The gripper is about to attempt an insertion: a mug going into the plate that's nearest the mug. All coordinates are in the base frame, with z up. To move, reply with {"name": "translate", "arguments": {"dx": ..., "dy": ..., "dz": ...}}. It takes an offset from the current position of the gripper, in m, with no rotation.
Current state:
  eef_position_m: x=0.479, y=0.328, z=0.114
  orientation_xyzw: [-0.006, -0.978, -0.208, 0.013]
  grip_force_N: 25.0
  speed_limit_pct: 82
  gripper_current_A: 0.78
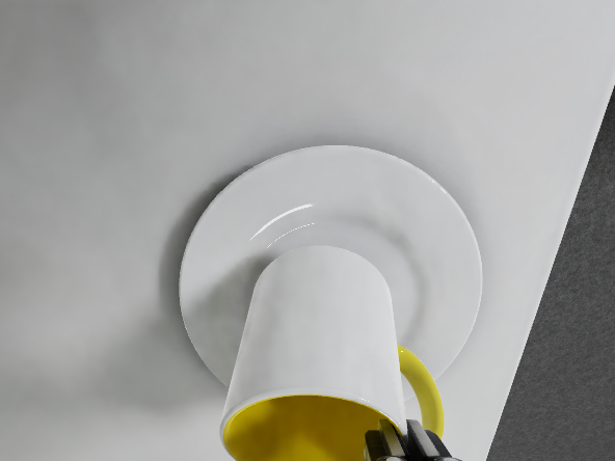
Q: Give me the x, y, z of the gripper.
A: x=0.479, y=0.328, z=0.114
